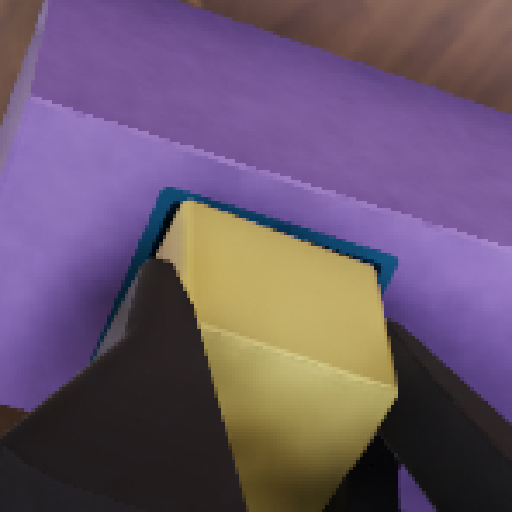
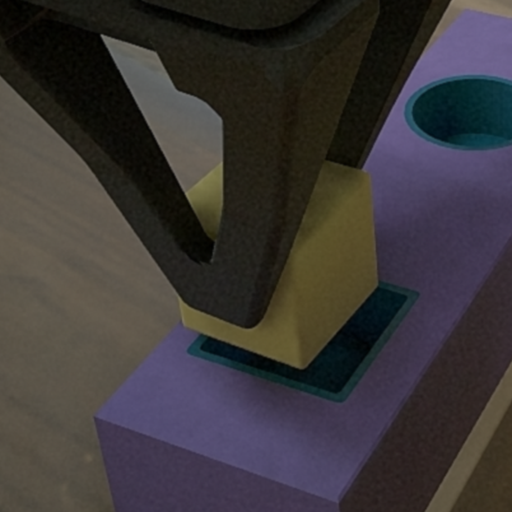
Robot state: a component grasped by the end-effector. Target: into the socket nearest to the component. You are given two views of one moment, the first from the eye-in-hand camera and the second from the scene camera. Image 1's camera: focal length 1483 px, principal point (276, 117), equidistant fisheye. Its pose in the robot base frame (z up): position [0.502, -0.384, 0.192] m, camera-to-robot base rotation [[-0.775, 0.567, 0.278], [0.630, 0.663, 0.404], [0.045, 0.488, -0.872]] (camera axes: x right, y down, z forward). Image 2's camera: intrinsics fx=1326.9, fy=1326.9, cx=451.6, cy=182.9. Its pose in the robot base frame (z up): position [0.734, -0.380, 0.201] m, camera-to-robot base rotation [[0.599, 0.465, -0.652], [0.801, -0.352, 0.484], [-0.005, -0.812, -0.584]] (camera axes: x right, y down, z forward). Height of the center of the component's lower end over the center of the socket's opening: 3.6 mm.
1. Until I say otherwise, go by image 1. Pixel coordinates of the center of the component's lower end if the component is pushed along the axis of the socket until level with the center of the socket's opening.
(238, 293)
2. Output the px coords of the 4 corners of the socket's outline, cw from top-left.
(172, 199), (384, 264), (299, 424), (100, 369)
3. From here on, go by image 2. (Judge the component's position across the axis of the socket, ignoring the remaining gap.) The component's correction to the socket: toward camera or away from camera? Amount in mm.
Toward camera, 0.7 mm.
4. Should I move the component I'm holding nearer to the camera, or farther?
I should move it nearer.
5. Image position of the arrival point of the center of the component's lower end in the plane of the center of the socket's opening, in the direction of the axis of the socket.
(284, 321)
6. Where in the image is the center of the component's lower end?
(282, 306)
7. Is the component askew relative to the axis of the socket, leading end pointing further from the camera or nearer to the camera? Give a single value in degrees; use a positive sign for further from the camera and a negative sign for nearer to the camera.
-1
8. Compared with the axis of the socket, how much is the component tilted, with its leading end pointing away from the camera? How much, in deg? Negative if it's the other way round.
-1
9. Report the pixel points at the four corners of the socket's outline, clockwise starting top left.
(277, 257), (409, 295), (338, 394), (197, 349)
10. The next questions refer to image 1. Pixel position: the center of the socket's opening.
(239, 318)
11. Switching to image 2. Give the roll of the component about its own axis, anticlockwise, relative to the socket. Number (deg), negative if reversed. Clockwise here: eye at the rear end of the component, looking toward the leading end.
-4
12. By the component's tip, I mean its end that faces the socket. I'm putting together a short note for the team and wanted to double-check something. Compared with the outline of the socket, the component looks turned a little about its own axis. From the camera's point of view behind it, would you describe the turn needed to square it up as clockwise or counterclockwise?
Counterclockwise
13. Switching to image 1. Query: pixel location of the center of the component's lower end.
(238, 310)
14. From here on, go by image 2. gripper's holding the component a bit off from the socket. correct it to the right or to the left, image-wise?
to the right
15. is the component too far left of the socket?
yes
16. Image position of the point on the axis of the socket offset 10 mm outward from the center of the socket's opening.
(302, 279)
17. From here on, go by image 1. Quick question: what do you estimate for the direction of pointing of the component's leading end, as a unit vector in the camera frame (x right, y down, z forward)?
[-0.06, -0.47, 0.88]
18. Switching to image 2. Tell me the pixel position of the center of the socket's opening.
(306, 321)
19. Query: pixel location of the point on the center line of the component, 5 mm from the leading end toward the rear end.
(279, 285)
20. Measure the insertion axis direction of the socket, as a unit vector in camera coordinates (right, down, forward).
[0.00, 0.81, 0.58]
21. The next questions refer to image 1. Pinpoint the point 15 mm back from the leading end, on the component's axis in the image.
(243, 385)
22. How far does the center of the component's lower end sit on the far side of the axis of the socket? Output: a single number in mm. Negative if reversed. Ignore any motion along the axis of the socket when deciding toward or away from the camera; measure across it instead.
-4.0
